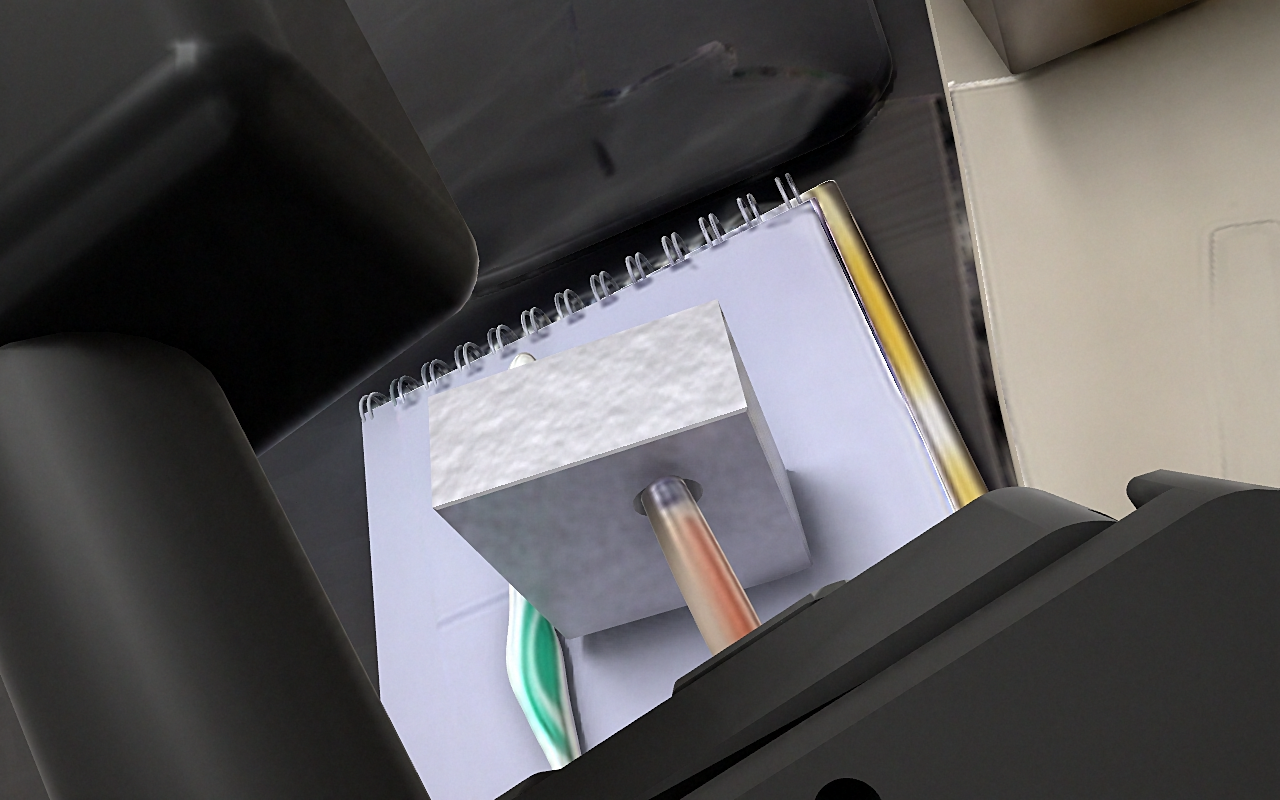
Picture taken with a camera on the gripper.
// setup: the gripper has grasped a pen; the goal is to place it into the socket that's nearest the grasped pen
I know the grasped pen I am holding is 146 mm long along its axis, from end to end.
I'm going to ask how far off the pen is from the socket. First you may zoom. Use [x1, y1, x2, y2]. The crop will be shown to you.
[500, 350, 800, 650]
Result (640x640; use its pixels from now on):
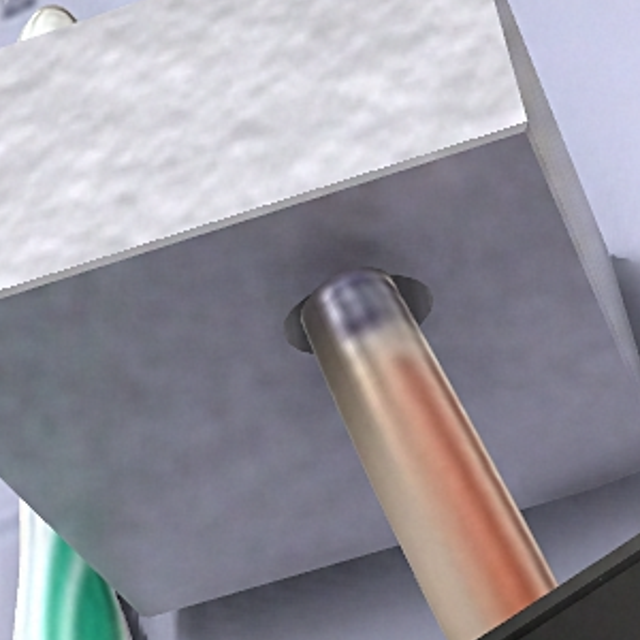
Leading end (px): (346, 301)
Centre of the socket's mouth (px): (358, 316)
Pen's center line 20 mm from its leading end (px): (430, 465)
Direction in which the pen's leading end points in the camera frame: [-0.34, -0.64, 0.69]
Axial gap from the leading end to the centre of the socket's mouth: 3.1 mm
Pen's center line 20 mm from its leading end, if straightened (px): (385, 494)
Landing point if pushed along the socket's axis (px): (341, 273)

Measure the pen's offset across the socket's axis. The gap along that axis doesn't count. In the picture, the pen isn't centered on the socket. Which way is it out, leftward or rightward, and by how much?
Leftward, 0.8 mm

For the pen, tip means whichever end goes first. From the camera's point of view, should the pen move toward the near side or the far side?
Toward the far side.

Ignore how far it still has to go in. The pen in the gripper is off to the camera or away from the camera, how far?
To the camera, 8.1 mm.

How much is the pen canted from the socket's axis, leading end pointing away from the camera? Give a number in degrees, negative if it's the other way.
+7

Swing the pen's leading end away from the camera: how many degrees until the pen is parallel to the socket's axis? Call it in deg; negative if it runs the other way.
-7

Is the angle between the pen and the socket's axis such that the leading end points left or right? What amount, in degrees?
12° left
